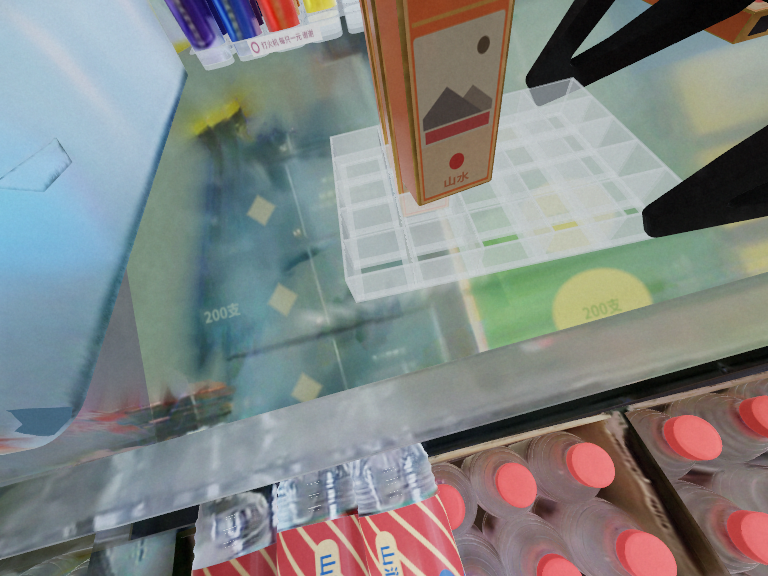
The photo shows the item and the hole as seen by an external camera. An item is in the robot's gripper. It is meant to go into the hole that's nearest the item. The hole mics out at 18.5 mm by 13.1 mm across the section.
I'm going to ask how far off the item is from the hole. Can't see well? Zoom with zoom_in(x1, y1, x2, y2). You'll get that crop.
zoom_in(240, 0, 610, 370)
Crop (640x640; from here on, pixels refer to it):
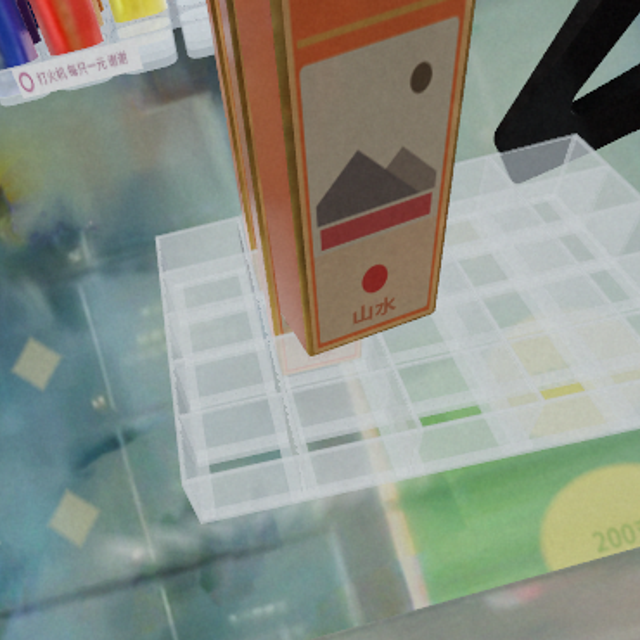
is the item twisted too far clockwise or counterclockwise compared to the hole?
counterclockwise
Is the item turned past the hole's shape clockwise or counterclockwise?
counterclockwise
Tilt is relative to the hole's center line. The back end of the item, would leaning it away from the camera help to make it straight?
No
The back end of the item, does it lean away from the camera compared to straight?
Yes
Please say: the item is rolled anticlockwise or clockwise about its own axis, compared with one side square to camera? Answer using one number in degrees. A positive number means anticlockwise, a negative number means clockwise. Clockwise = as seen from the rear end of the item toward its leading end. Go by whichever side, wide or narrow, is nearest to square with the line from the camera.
24
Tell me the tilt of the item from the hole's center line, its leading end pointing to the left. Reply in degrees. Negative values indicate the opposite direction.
-2
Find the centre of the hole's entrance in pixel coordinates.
[349, 409]
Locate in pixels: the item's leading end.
[354, 314]
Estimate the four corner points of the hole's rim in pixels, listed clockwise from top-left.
[287, 393], [392, 369], [417, 427], [303, 452]
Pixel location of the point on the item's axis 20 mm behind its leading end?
[352, 145]
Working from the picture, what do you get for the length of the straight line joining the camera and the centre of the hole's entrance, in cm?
8.9 cm
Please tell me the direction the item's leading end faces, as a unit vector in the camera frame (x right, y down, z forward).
[0.17, 0.58, 0.80]
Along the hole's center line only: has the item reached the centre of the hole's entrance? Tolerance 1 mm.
No
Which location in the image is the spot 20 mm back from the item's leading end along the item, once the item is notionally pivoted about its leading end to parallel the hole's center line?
[359, 152]
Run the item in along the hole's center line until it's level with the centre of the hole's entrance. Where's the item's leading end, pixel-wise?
[351, 411]
